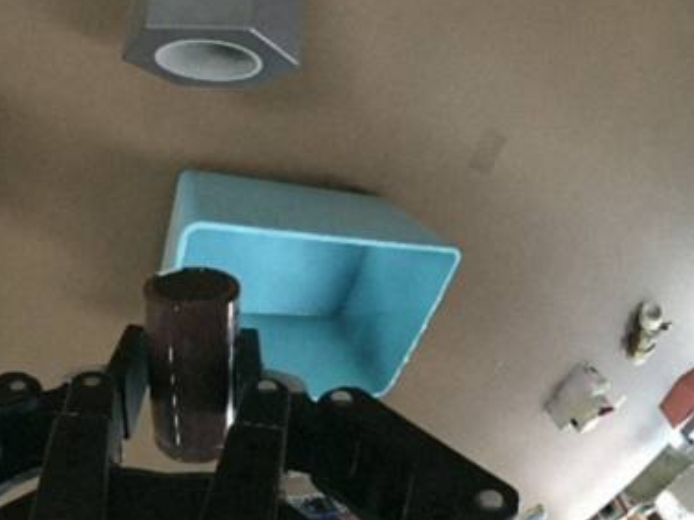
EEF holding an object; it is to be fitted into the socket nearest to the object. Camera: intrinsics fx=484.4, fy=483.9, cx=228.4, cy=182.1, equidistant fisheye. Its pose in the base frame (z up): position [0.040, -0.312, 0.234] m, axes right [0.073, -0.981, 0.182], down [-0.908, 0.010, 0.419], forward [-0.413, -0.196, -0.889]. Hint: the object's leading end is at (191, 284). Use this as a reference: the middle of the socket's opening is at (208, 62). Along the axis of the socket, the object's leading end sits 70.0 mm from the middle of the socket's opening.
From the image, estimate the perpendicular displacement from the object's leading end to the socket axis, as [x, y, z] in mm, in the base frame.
[-2.5, -0.1, -4.1]
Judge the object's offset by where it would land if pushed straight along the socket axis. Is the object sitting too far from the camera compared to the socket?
No
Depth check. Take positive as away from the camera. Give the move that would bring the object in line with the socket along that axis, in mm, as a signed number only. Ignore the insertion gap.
+5
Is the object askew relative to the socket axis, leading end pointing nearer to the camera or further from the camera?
nearer
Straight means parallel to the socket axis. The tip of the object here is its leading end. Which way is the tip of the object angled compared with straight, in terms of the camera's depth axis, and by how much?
Toward the camera, 20°
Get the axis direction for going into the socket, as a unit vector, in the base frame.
[0.85, -0.11, -0.52]
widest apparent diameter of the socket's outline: 98 px
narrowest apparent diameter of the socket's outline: 36 px
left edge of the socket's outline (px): (159, 58)
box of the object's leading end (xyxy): [141, 265, 241, 306]
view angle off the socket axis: 68°
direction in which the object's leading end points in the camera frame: [0.01, -0.98, -0.22]
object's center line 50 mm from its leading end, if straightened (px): (180, 441)
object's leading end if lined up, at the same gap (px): (189, 282)
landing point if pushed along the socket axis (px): (210, 56)
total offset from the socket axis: 5 mm
